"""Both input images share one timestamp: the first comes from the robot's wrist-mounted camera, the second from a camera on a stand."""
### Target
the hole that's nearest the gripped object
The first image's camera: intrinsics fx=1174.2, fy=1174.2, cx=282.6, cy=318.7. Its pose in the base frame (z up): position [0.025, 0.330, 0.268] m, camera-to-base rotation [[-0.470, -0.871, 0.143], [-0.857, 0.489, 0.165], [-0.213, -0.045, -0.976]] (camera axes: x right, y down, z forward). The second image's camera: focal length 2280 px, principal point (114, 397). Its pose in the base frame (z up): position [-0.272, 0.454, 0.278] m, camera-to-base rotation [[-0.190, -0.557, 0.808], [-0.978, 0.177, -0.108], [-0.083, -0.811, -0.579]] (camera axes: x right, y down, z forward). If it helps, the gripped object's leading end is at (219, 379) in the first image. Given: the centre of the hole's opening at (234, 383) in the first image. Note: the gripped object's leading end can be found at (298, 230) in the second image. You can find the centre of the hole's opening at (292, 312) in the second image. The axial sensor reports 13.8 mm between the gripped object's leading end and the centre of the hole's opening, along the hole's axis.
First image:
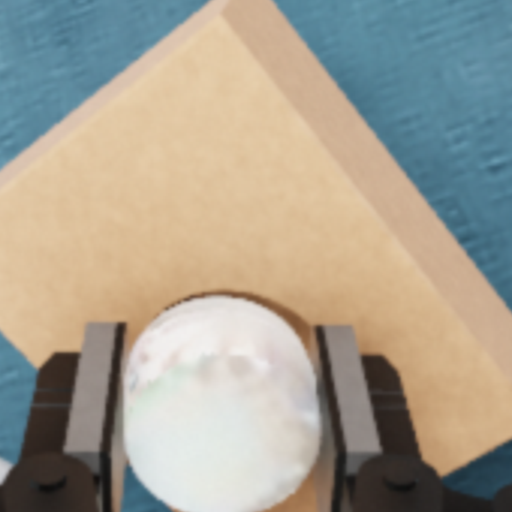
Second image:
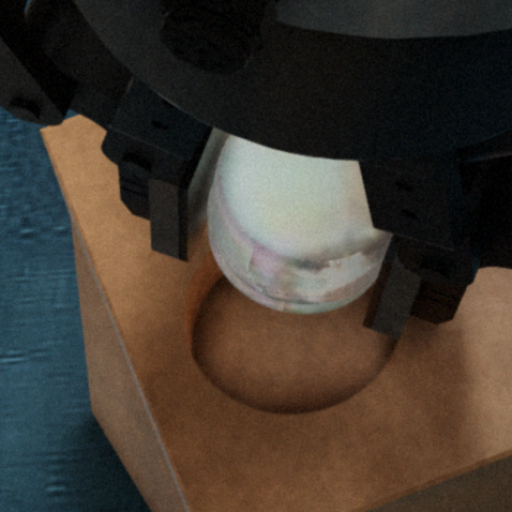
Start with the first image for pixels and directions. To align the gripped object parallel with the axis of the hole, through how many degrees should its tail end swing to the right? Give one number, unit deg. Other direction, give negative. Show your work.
Leading end at (219, 379)
10 mm back along its center line: (220, 408)
If it were straight, that would be at (209, 411)
The difference has a component of 10.4 px to the right
At about 6.16 px/mm, that's 10.4 / 6.16 = 1.7 mm
Its tail end leans asin(1.7 / 10) = 10° that way, so its leading end points to the left
Answer: -10
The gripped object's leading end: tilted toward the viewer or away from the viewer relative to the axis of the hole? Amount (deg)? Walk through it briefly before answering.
Leading end at (219, 379)
10 mm back along its center line: (220, 408)
If it were straight, that would be at (209, 411)
The difference has a component of 4.6 px toward the viewer
At about 5.15 px/mm, that's 4.6 / 5.15 = 0.9 mm
Its tail end leans asin(0.9 / 10) = 5° that way, so its leading end points away from the viewer
Answer: 5° away
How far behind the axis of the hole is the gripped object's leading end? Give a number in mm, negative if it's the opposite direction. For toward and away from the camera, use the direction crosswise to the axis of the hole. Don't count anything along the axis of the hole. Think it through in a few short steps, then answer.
The first image: leading end at (219, 379), hole at (234, 383)
The second image: leading end at (298, 230), hole at (292, 312)
Let g be the gap along the axis, d the offset away from the first image's camera, and s the offset to the right in the first image
s ≈ -2.8 mm
In the first image it looks 0.1 mm out along the axis: 0.53 g + 0.85 d + 0.01 s = 0.1
In the second image it looks 13.4 mm out along the axis: 0.44 g - 0.67 d - 0.6 s = 13.4
Solving: g = 13.8 mm, d = -8.4 mm
Answer: -8.4
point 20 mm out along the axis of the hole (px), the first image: (217, 443)
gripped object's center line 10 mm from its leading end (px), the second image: (305, 202)
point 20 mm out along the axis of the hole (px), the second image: (282, 259)
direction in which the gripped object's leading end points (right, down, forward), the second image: [-0.04, 0.39, 0.92]
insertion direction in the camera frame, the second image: [0.15, 0.40, 0.90]
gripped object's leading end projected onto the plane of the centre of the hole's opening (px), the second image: (304, 267)
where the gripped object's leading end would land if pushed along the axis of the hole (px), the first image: (230, 340)
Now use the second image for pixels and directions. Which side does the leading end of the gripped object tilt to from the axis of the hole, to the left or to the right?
left
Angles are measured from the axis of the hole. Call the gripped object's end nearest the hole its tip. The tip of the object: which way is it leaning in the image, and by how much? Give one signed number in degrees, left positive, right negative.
11°
